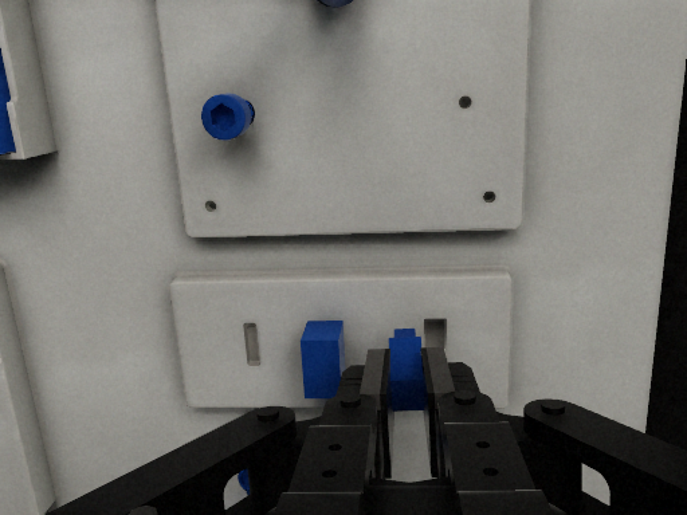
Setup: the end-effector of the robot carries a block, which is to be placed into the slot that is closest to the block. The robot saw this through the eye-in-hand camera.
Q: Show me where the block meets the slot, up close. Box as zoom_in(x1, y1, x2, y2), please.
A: zoom_in(320, 270, 490, 440)
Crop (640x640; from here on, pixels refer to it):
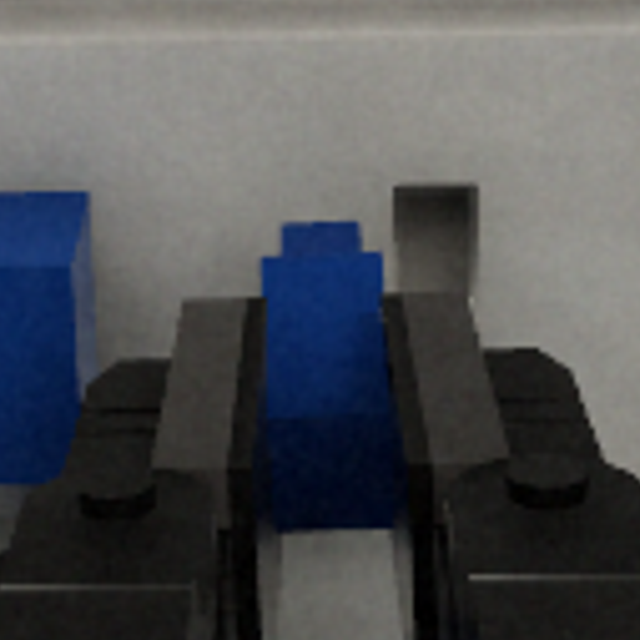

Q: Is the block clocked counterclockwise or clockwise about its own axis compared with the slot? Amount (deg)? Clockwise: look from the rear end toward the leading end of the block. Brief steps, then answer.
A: Across its leading end, its midline runs from (286, 322) to (365, 319)
Matched to the slot, that would run from (286, 322) to (365, 320)
So it's rolled about 1° counterclockwise
=> 1° counterclockwise

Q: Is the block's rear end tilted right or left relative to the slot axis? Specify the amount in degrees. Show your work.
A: Leading end at (325, 321)
20 mm back along its center line: (330, 436)
If it were straight, that would be at (327, 438)
The difference has a component of 3.1 px right
At about 12.99 px/mm, that's 3.1 / 12.99 = 0.2 mm
Its rear end leans asin(0.2 / 20) = 1° that way, so its leading end points left
=> 1° right

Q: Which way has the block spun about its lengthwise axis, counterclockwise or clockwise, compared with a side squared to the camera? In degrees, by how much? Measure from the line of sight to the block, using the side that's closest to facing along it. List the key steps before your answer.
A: Across its leading end, its midline runs from (286, 322) to (365, 319)
Square to the camera, that would run from (286, 322) to (365, 320)
So it's rolled about 1° counterclockwise
=> 1° counterclockwise

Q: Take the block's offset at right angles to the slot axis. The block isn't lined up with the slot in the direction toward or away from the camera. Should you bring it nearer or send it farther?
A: Farther

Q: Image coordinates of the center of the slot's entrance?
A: (438, 283)

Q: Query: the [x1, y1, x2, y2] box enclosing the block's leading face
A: [280, 220, 370, 419]

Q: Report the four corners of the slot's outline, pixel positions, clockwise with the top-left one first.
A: (393, 187), (477, 185), (481, 377), (400, 379)

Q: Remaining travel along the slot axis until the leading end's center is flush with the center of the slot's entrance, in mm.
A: 13.7 mm

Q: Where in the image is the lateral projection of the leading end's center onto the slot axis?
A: (446, 353)

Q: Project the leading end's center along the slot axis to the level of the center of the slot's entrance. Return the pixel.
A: (324, 253)
